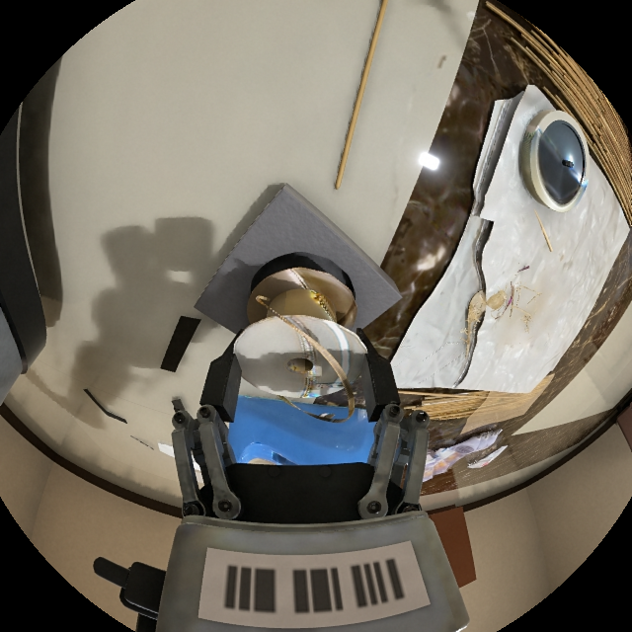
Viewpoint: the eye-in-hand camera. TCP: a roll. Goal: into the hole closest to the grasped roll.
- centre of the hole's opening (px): [301, 302]
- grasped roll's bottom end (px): [302, 315]
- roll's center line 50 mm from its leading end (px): [300, 375]
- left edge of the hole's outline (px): [247, 300]
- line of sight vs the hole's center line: 34°
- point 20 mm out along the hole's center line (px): [300, 319]
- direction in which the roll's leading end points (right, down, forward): [-0.02, -0.68, 0.74]
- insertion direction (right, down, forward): [-0.02, -0.61, 0.79]
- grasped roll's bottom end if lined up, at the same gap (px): [301, 314]
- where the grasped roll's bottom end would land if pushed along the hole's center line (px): [302, 303]
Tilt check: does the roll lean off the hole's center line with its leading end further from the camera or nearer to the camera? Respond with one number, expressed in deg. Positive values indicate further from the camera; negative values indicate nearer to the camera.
-5
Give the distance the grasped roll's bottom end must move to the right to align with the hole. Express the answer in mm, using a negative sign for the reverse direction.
-1
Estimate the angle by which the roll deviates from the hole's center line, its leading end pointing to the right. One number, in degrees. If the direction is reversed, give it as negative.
-1
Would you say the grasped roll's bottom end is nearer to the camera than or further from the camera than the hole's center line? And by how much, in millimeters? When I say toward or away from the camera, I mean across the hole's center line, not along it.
0 mm
